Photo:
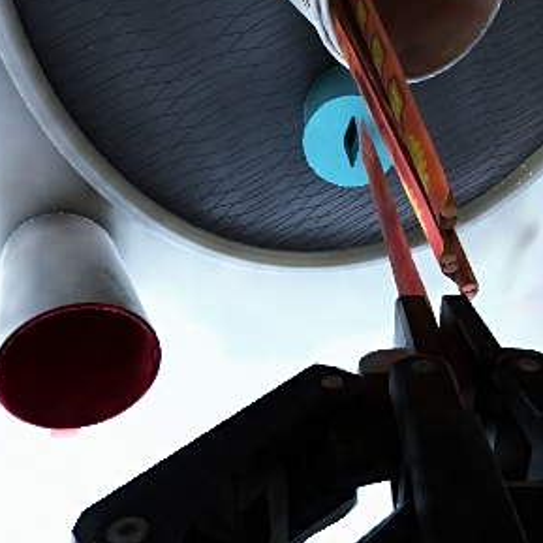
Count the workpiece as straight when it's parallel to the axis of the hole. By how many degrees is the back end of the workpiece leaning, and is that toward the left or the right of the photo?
2.8°, toward the right.
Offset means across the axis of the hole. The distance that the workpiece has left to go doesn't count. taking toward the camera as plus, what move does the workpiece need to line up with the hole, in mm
-3 mm
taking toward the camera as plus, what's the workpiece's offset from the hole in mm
+3 mm
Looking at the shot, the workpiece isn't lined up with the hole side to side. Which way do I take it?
Left
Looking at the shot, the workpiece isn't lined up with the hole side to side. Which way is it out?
Right
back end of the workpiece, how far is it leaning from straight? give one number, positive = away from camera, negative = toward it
-2.8°
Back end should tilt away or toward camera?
away
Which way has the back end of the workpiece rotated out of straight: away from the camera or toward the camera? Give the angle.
Toward the camera, 2.8°
